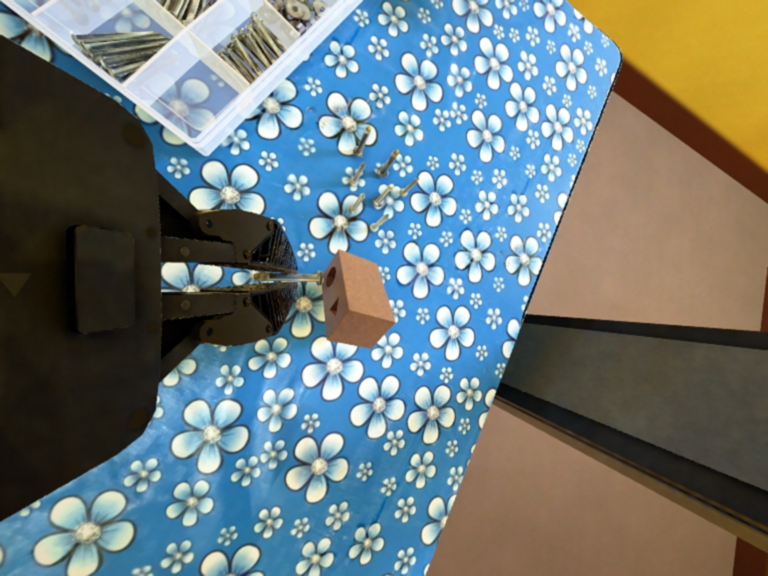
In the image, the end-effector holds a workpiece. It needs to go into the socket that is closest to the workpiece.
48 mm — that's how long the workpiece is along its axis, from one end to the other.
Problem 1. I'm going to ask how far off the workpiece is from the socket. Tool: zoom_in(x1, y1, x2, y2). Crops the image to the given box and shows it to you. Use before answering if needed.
zoom_in(270, 220, 370, 320)
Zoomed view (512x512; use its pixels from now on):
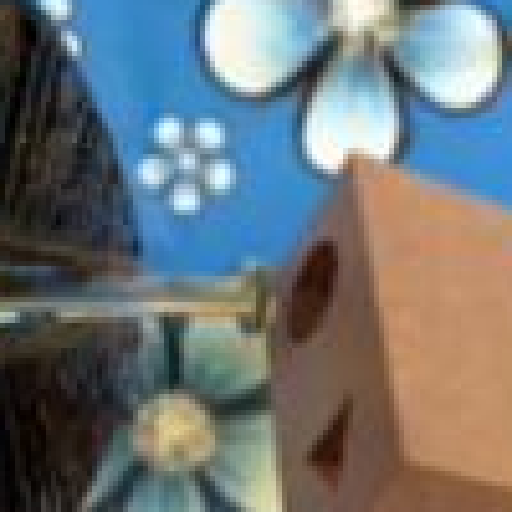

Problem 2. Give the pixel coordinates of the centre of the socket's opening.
(311, 291)

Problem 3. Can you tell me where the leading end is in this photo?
(269, 297)

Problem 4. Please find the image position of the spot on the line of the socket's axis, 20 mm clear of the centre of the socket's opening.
(179, 249)

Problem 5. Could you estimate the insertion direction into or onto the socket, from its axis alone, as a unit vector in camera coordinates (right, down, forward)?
[0.81, 0.27, 0.52]

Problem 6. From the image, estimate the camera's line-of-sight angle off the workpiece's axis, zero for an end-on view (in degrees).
69°

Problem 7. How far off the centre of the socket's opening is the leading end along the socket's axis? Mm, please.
3.0 mm

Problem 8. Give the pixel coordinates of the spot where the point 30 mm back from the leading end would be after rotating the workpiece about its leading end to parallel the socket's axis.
(67, 234)

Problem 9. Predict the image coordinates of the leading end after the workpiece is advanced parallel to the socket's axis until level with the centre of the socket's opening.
(288, 303)

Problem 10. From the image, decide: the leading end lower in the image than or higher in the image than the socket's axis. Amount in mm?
lower, 2.7 mm

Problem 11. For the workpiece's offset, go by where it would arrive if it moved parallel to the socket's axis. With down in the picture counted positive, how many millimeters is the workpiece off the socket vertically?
2.7 mm

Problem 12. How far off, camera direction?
8.0 mm too far from the camera.

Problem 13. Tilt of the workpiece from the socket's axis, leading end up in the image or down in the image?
up
